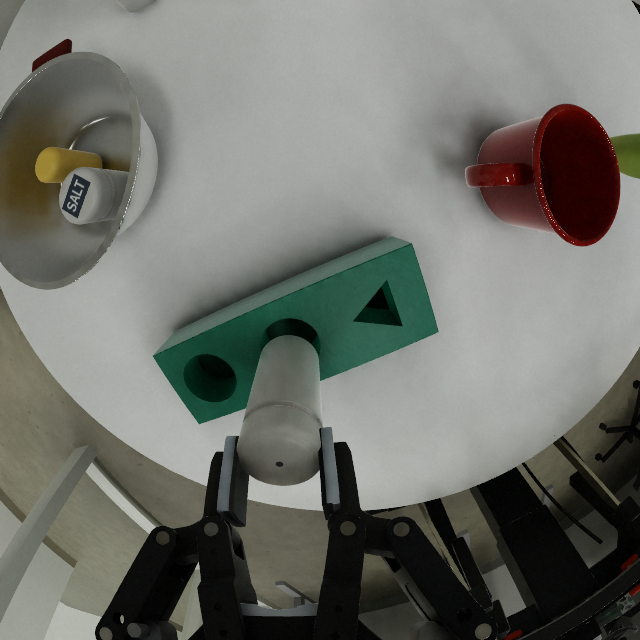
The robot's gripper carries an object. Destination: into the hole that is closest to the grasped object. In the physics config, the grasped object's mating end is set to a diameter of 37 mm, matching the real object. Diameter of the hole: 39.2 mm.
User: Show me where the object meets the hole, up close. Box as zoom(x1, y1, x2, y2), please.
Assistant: zoom(170, 280, 440, 550)
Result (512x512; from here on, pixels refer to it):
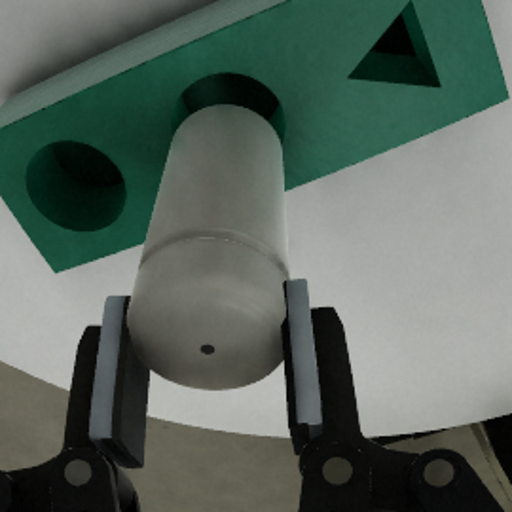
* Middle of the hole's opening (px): (228, 126)
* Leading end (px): (226, 151)
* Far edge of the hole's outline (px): (224, 176)
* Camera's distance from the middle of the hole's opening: 20.3 cm
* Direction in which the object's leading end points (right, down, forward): [-0.03, -0.38, 0.92]
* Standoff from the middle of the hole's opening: 6.2 mm
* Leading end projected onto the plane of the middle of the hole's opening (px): (227, 143)
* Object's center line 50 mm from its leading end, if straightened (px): (220, 240)

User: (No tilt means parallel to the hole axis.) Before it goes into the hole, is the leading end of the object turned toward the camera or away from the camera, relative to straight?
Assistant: toward

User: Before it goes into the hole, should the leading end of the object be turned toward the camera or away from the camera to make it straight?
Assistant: away

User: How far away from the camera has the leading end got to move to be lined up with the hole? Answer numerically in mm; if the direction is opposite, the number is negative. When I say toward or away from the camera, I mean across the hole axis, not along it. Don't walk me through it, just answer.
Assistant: -6.2

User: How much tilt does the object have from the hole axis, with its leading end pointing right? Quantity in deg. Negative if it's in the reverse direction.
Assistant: 1
